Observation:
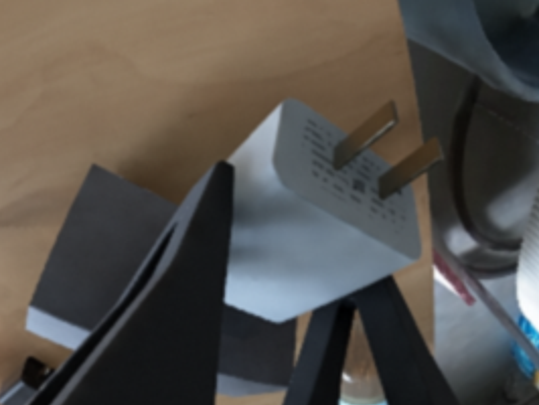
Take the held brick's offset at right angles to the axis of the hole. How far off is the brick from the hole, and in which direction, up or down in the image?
2.2 mm up
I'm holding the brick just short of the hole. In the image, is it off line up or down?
up
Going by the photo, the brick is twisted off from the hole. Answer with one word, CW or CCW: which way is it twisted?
CW
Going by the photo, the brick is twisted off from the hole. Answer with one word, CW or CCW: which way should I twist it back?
CCW
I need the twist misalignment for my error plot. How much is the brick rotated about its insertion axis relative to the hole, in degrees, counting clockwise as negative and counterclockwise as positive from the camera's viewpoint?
-3°
